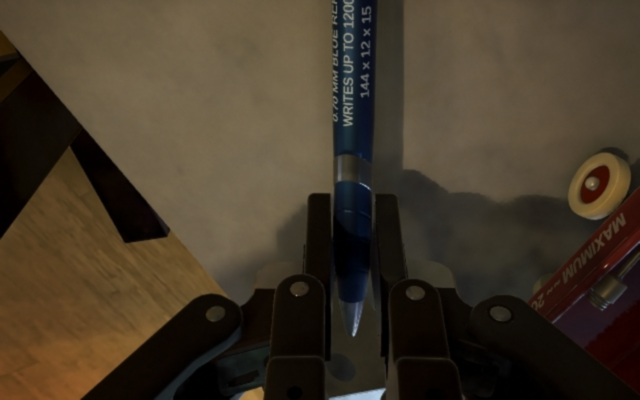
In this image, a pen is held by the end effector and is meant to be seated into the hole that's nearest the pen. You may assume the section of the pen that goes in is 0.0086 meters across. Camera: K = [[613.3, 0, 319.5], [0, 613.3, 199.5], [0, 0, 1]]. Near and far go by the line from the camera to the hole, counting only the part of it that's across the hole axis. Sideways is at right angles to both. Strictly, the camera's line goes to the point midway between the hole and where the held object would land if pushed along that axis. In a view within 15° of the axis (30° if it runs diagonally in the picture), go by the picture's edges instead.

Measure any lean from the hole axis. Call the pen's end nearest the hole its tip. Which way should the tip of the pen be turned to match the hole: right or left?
Left
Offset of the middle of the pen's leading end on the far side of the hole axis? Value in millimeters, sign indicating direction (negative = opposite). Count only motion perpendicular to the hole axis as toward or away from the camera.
6.1
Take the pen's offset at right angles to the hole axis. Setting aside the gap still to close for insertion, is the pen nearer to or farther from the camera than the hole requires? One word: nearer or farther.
farther
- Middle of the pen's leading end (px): (351, 334)
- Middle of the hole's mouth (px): (341, 367)
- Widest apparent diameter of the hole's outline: 34 px
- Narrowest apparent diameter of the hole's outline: 24 px
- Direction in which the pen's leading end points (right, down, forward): [0.01, 0.89, 0.45]
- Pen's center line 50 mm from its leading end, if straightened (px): (432, 219)
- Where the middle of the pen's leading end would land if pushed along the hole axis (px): (340, 349)
